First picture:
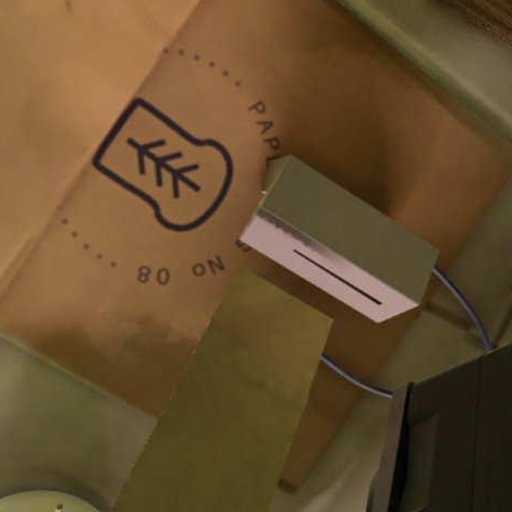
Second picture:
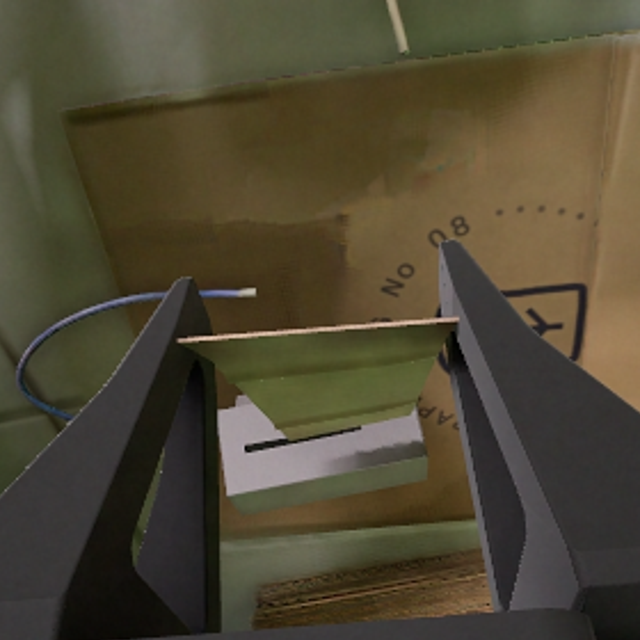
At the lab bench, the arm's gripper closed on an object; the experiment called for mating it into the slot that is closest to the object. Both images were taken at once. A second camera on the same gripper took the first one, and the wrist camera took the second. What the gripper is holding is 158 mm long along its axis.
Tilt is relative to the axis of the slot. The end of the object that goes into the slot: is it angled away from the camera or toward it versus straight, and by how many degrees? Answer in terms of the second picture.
Away from the camera, 15°
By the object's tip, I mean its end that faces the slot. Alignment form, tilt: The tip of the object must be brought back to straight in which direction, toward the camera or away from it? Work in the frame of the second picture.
The tip must be brought back 15° toward the camera.
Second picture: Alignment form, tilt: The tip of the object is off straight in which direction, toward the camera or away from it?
The tip is off straight by 15° away from the camera.
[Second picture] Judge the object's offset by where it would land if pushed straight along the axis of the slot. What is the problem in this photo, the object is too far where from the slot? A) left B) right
B
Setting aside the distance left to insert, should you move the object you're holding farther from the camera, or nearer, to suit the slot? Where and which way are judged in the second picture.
Farther
